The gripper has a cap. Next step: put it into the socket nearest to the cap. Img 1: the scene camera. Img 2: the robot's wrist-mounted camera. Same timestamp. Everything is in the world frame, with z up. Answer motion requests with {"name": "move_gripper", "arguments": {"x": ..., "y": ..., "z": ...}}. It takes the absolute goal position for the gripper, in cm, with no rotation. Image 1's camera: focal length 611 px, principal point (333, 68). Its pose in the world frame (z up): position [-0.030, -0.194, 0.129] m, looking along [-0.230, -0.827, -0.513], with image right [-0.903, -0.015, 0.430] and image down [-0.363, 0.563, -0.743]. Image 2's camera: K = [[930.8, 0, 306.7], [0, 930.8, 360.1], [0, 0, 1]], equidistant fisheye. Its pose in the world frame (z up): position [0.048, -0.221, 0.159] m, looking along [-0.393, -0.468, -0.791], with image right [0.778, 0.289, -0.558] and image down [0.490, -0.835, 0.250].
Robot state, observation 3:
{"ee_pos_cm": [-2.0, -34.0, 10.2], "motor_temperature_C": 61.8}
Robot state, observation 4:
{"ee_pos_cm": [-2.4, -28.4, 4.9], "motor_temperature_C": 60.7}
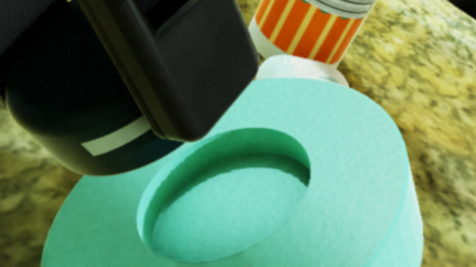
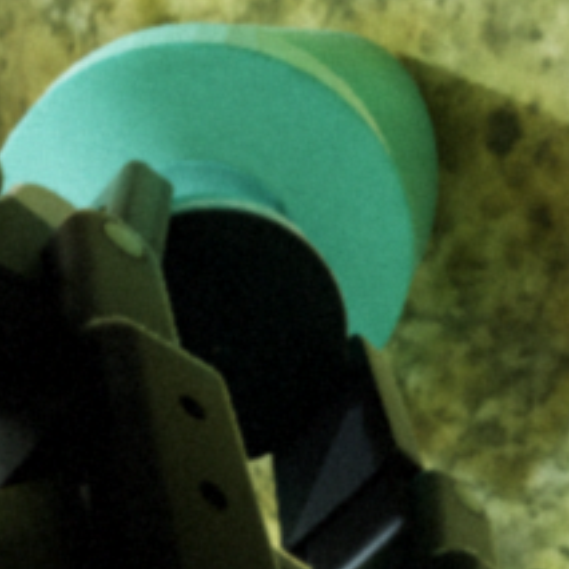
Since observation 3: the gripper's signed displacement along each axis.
[-0.4, 5.6, -5.3]
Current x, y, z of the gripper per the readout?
[-2.4, -28.4, 4.9]
